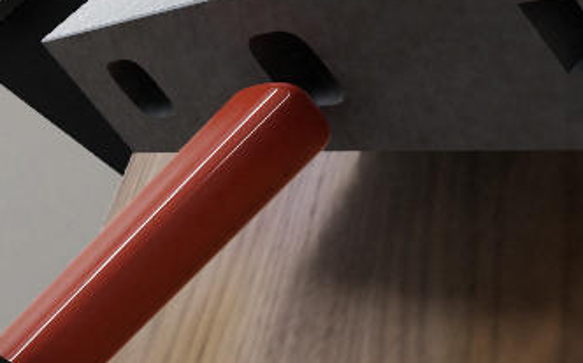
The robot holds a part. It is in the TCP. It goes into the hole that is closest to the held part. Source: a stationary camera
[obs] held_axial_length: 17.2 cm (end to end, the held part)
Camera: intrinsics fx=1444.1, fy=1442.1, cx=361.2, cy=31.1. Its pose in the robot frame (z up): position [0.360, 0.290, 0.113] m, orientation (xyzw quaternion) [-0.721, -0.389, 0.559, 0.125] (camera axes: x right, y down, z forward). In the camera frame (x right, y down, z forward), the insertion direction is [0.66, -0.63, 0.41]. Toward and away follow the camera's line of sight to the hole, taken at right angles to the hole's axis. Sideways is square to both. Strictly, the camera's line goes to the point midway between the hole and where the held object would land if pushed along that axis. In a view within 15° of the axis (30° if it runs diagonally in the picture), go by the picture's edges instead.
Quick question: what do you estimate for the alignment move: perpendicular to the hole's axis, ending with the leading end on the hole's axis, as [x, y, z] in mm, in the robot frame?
[-0.8, 0.5, 4.0]
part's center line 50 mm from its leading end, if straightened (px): (55, 335)
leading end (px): (294, 105)

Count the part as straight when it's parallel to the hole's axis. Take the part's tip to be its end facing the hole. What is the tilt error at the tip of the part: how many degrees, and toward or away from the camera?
4.5° away from the camera
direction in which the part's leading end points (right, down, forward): [0.61, -0.63, 0.47]
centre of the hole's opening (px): (294, 69)
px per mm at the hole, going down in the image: 6.4

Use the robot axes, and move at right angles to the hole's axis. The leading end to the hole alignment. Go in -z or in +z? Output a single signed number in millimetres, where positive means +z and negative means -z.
4.0
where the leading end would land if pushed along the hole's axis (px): (310, 89)
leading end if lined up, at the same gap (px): (278, 85)

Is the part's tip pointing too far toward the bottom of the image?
No

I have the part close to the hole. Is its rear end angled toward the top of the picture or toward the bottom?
Bottom

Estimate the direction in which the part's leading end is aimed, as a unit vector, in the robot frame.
[-0.65, 0.73, -0.21]
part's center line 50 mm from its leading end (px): (66, 340)
